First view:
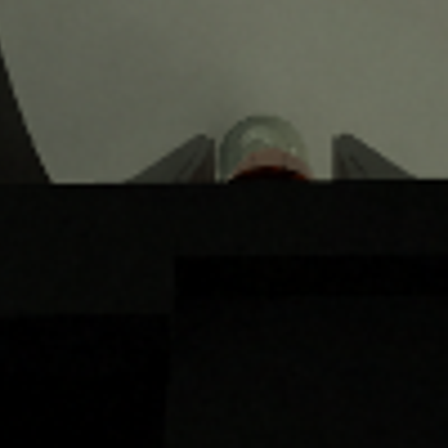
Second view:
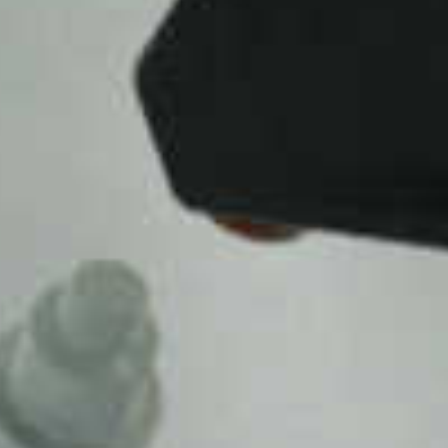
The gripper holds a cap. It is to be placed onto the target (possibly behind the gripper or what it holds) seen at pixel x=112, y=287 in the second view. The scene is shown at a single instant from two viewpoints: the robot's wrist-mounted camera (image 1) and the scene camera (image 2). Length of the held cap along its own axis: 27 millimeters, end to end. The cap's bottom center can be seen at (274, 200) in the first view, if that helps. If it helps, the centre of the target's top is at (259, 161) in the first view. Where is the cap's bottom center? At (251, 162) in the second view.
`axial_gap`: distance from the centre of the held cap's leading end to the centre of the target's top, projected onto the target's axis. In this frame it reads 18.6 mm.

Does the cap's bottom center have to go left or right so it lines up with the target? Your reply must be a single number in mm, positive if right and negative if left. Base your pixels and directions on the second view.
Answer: -6.6

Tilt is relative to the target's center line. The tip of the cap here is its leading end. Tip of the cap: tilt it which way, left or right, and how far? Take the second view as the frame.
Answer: 14.1° to the right

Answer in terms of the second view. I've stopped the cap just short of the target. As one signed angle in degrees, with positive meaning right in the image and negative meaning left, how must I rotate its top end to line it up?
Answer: -14.1°

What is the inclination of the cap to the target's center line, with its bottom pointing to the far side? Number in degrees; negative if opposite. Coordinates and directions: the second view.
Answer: 7.3

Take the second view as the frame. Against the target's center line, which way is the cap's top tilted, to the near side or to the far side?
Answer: Near side
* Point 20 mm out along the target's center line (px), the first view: (257, 155)
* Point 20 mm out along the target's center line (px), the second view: (175, 127)
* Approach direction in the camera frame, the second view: [-0.34, 0.72, 0.61]
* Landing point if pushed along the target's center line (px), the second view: (188, 307)
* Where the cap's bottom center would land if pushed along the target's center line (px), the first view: (274, 201)

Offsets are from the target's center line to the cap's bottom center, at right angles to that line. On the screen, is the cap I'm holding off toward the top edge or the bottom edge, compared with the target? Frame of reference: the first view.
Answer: bottom

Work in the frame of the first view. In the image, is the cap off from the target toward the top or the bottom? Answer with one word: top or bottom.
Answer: bottom
